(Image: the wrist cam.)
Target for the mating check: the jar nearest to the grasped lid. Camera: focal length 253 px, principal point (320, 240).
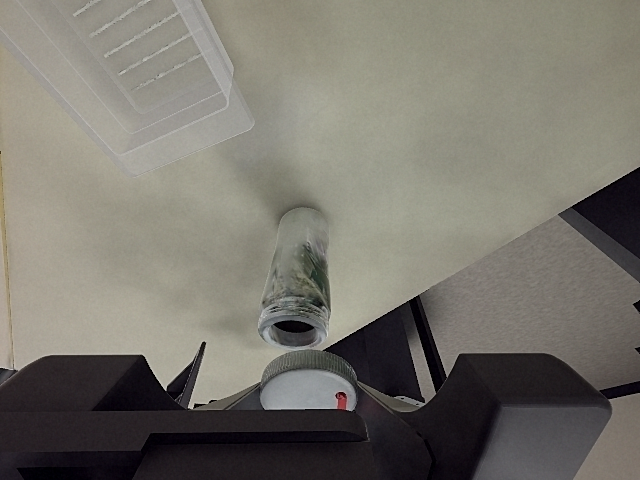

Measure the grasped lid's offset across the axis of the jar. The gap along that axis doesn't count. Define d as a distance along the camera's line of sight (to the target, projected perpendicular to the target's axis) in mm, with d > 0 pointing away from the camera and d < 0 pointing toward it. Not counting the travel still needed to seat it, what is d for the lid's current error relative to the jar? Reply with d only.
-2.4

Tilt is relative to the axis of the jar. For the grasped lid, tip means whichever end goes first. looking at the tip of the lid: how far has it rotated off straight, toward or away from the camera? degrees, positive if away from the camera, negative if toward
+13°

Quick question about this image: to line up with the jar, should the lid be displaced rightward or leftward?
It should be displaced leftward.
